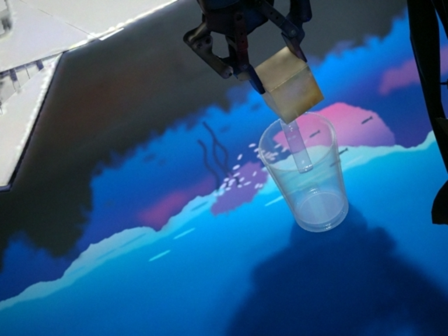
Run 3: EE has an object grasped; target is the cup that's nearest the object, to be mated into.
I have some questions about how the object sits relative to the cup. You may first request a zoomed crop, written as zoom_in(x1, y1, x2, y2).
zoom_in(200, 40, 380, 220)
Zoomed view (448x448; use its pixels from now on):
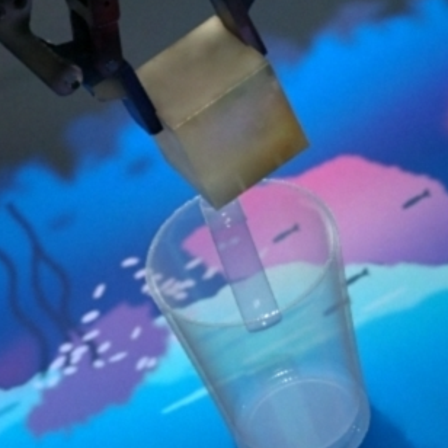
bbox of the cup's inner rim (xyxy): [150, 181, 333, 321]
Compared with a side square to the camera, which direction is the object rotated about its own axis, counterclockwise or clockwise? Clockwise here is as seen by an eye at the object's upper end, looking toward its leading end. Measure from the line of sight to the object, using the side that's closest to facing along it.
counterclockwise
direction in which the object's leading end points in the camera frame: [0.40, 0.67, 0.62]
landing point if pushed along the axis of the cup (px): (271, 251)
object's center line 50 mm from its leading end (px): (194, 70)
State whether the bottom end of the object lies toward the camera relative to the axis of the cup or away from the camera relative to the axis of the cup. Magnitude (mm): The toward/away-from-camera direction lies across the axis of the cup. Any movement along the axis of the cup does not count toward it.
toward, 7 mm
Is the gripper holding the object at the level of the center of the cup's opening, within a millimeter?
no
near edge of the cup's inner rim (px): (262, 315)
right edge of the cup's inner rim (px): (330, 218)
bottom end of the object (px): (237, 153)
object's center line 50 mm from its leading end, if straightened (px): (209, 72)
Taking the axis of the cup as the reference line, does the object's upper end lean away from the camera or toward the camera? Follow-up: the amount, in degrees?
away, 5°
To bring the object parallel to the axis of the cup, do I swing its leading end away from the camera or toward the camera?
away
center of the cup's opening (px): (240, 250)
